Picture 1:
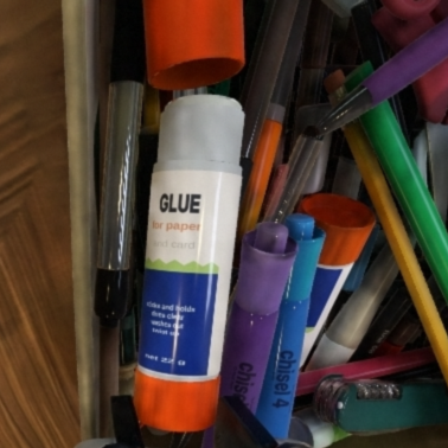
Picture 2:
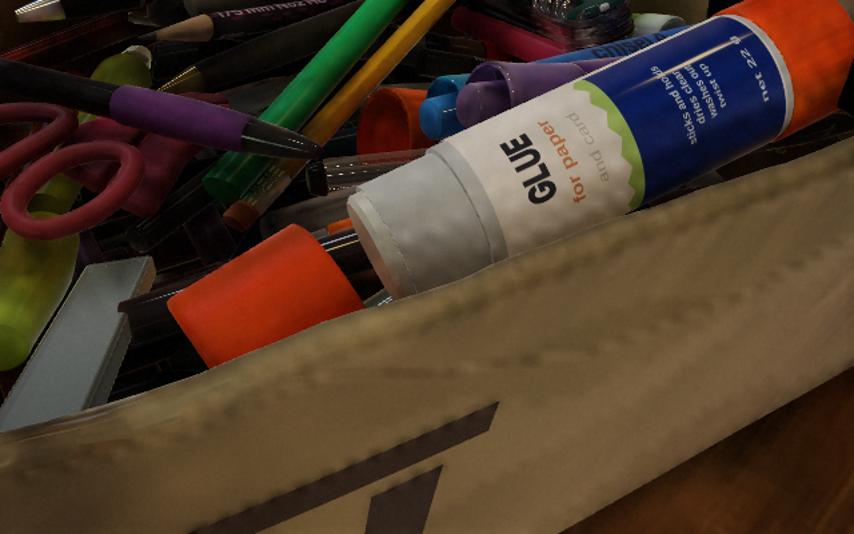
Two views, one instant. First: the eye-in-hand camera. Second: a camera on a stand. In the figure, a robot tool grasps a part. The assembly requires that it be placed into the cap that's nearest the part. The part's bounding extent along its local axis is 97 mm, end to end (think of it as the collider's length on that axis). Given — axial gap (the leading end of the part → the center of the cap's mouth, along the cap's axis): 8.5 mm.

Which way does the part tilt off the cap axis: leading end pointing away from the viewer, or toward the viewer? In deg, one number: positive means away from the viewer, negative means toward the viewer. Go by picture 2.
6

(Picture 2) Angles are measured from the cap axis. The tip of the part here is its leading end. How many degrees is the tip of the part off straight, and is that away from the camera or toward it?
6°, away from the camera

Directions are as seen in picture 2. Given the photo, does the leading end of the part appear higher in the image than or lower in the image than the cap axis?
higher

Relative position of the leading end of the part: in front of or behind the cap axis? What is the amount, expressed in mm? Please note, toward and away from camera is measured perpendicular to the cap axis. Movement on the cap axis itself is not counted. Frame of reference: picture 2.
0.5 mm behind

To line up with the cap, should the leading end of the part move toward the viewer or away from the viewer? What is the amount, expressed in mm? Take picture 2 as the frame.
0.5 mm toward

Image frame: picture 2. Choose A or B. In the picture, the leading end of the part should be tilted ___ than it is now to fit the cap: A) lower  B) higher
A

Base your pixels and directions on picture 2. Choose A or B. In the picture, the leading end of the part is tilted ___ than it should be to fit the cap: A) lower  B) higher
B
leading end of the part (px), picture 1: [203, 105]
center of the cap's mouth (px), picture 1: [195, 74]
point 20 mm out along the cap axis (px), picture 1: [200, 147]
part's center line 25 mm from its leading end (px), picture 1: [196, 193]
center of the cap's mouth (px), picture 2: [338, 289]
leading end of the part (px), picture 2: [372, 255]
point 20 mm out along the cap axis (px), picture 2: [429, 227]
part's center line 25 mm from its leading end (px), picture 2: [494, 192]
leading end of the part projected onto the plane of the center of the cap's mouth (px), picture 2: [332, 282]
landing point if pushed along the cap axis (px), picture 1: [200, 73]

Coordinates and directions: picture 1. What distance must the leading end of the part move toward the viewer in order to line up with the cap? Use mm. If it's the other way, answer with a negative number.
-0.2

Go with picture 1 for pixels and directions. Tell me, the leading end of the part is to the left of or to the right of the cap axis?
right

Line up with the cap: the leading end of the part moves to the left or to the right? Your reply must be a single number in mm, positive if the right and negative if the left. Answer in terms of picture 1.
-1.5
